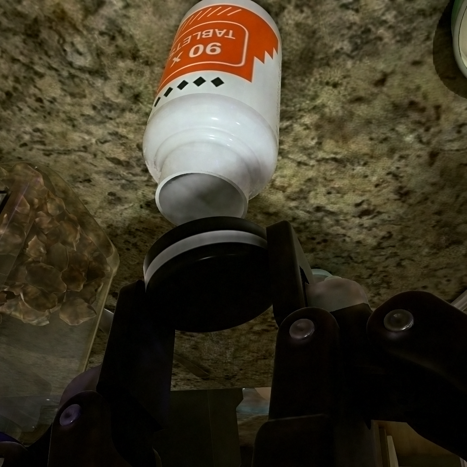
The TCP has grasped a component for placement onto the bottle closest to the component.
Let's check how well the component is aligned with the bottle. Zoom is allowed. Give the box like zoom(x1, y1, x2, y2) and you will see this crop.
zoom(130, 90, 350, 310)
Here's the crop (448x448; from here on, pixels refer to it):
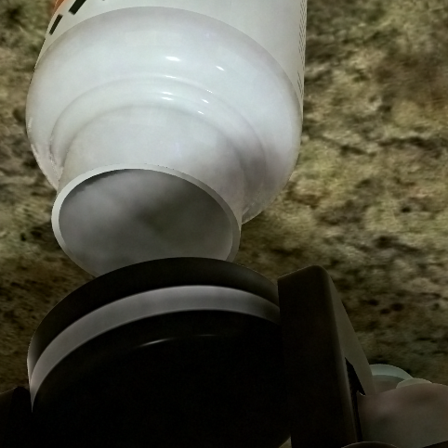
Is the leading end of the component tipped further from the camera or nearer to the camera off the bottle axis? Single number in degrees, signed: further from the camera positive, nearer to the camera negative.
3.9
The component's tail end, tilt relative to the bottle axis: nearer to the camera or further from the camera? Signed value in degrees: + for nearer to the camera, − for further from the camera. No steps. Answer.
3.9
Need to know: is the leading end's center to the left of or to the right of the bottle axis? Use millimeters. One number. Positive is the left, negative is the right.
-5.6
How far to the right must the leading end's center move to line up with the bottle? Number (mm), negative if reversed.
-5.6
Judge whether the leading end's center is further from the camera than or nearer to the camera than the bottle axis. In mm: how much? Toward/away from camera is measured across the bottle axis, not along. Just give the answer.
Nearer, 1.6 mm
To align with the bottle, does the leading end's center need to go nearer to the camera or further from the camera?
Further
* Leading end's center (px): x=162, y=347
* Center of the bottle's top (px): x=145, y=232
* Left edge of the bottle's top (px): x=50, y=217
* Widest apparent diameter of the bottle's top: 191 px
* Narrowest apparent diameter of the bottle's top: 127 px
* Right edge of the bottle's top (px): x=239, y=248
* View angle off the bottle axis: 48.1°
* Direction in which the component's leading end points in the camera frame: [-0.20, -0.75, 0.64]
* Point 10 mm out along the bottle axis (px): x=137, y=278
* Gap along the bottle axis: 23.7 mm
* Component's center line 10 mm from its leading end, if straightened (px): x=154, y=403
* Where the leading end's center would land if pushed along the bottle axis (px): x=179, y=231
